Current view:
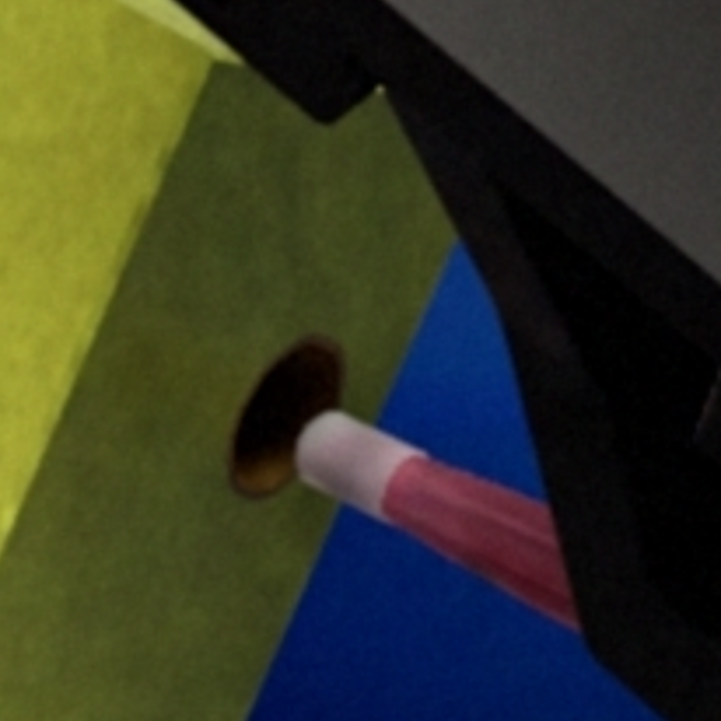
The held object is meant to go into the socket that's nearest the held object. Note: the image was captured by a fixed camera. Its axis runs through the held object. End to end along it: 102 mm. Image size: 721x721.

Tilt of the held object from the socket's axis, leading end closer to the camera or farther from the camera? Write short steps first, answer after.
If it were straight, the held object would be seen about 60° from end-on
It's seen about 57° from end-on
Its tail end leans 60 - 57 = 3° closer to the camera, so its leading end points farther from the camera
Final answer: farther

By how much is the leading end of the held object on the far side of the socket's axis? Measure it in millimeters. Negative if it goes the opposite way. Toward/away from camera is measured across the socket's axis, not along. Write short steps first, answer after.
Leading end at (311, 441), socket at (286, 417)
Gap along the axis ≈ 1.6 mm
Pushed straight in, it lands at (292, 431)
Its miss has a component of 12.3 px farther from the camera
Scale that way ≈ 7.67 px/mm
Offset = 12.3 / 7.67 = 1.6 mm
Final answer: 1.6

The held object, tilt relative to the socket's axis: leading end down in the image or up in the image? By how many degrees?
2 degrees down

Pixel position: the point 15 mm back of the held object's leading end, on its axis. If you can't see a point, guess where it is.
(485, 528)

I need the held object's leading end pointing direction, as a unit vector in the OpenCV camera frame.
[-0.75, -0.36, 0.55]

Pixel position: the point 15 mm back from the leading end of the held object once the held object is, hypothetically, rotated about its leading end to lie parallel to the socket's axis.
(487, 539)

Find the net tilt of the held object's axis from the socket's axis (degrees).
4
